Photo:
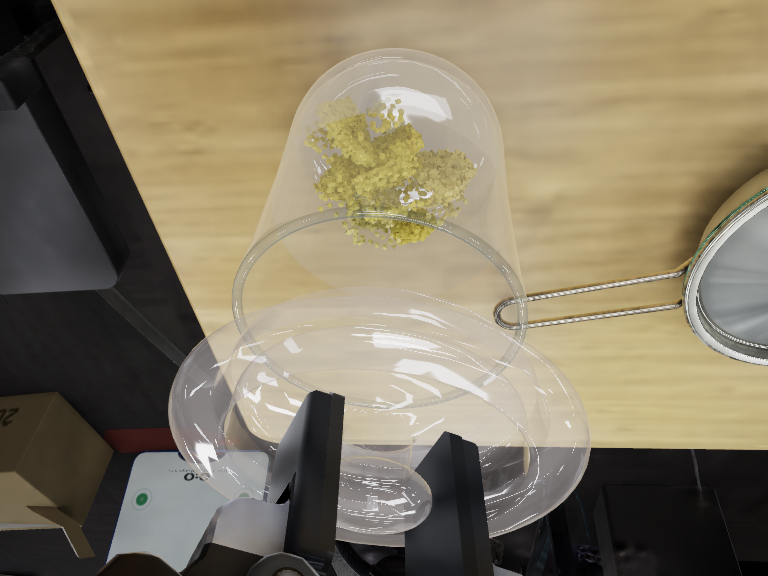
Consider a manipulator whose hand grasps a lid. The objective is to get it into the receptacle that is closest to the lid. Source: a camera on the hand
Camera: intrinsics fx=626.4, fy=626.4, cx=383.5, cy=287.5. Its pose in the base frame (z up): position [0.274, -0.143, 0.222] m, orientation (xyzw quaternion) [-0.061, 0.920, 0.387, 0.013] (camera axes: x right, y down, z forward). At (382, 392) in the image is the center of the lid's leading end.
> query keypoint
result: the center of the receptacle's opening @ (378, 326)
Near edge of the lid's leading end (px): (393, 285)
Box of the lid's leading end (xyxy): [230, 284, 538, 468]
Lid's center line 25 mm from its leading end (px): (370, 493)
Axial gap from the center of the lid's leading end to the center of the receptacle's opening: 35.7 mm
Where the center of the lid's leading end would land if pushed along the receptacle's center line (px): (391, 283)
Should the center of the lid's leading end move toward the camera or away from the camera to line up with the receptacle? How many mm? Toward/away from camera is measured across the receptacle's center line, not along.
Away, 18.3 mm
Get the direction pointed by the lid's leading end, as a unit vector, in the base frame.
[-0.02, 0.00, -1.00]
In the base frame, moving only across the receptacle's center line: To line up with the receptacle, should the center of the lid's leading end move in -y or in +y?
+y
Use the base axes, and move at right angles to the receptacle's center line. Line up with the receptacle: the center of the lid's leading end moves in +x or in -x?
+x
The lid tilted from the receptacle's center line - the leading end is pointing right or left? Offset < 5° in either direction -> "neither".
neither
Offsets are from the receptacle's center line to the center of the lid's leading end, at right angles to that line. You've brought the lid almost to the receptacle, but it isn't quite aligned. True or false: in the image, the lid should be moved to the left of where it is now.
True
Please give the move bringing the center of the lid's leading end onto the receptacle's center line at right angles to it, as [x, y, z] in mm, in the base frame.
[2.0, 18.4, 0.0]
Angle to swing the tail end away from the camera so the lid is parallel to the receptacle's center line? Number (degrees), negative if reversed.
0
